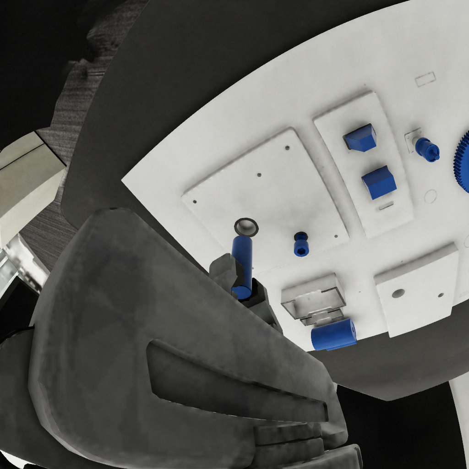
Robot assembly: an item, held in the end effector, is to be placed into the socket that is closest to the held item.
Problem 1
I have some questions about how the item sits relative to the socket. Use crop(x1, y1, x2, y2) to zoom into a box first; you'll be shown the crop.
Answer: crop(180, 190, 310, 320)
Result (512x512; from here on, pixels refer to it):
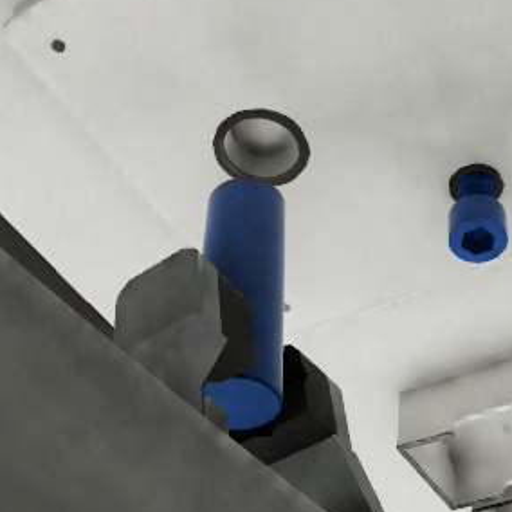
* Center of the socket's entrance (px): (260, 149)
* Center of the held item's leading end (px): (246, 205)
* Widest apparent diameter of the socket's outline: 76 px
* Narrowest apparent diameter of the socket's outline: 60 px
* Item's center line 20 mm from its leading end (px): (243, 275)
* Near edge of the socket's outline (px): (268, 119)
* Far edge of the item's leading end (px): (239, 233)
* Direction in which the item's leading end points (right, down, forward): [0.06, -0.64, 0.77]
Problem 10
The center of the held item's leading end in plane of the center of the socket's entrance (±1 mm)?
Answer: No
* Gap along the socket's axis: 21.5 mm
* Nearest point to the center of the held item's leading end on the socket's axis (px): (245, 212)
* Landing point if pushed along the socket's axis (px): (261, 143)
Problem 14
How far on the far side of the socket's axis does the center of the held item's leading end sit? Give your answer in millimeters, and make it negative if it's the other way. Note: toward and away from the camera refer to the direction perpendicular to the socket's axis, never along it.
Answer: -1.8
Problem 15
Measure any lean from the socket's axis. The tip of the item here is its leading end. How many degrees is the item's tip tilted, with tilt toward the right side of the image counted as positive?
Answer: -7°
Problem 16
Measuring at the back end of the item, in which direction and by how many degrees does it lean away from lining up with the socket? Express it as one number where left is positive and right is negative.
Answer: -7°
